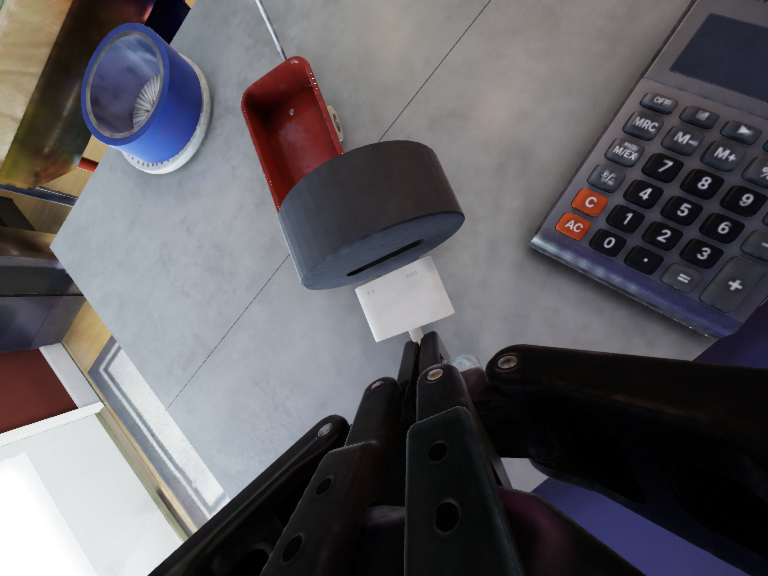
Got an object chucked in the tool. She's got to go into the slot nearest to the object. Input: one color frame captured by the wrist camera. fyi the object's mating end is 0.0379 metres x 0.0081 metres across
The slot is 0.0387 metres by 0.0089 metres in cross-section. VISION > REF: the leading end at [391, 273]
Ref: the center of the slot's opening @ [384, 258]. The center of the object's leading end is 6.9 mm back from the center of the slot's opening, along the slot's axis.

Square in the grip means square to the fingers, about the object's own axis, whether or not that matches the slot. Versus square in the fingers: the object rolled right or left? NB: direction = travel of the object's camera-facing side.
left
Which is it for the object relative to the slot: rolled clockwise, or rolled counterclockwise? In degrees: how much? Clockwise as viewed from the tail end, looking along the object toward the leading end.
counterclockwise, 4.0 deg
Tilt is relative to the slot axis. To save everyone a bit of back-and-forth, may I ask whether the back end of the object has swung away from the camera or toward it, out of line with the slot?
Away
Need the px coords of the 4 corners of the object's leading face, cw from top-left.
[352, 289], [428, 255], [431, 256], [359, 288]
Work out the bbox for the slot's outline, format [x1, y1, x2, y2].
[346, 239, 425, 276]
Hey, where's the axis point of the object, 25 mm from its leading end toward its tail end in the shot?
[412, 325]
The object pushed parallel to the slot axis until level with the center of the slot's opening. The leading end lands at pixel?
[385, 259]
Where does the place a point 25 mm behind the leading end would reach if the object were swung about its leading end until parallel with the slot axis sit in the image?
[412, 325]
